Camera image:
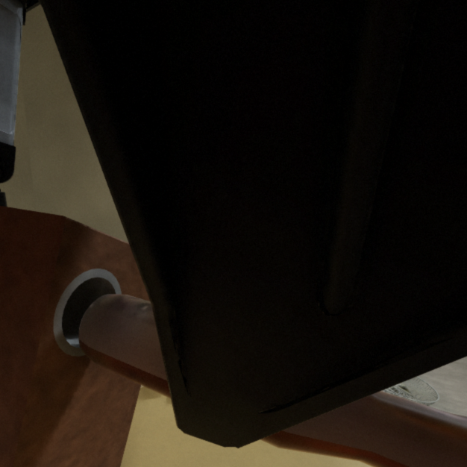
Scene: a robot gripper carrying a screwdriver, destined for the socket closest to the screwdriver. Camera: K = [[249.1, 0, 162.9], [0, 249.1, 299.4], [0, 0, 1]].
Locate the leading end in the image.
(98, 323)
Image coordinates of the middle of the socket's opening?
(92, 313)
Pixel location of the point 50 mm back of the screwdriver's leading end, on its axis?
(284, 393)
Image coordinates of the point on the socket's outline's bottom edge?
(77, 347)
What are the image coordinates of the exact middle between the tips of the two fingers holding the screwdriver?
(260, 403)
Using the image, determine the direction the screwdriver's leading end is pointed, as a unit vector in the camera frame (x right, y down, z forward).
[-0.88, -0.25, 0.40]
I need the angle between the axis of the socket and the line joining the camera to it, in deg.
50°
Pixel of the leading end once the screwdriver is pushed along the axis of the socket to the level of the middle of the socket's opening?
(90, 320)
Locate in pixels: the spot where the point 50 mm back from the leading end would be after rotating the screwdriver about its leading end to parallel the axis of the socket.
(283, 399)
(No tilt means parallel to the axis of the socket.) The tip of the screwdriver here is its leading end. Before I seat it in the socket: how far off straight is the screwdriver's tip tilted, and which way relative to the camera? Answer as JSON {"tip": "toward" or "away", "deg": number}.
{"tip": "toward", "deg": 3}
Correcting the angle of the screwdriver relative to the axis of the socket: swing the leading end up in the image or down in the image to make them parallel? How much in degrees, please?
up, 1°
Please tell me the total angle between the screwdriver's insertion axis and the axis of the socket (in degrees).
3°
